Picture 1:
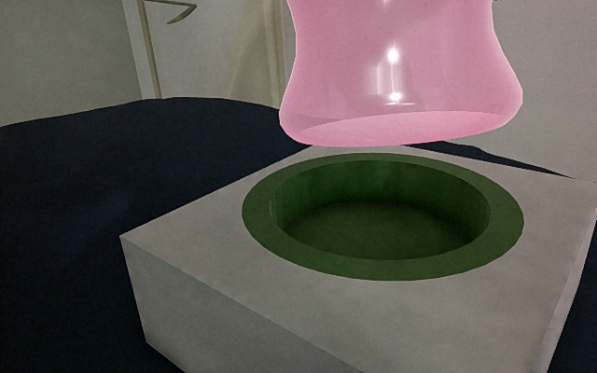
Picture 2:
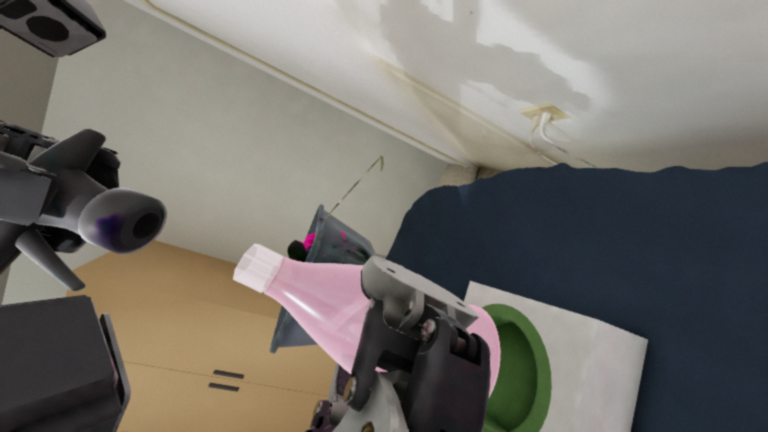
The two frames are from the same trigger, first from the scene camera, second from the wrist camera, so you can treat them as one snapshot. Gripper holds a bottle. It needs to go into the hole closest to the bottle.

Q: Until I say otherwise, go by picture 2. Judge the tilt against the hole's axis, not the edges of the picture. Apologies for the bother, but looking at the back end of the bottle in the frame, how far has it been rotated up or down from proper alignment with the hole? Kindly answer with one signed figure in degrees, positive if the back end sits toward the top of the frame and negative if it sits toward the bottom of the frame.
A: +7°
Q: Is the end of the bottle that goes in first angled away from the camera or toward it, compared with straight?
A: toward
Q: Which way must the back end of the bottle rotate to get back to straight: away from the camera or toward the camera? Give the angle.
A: Toward the camera, 7°
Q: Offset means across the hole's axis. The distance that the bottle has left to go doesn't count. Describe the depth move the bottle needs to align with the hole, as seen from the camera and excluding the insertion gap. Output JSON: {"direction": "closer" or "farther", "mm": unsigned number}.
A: {"direction": "farther", "mm": 5}
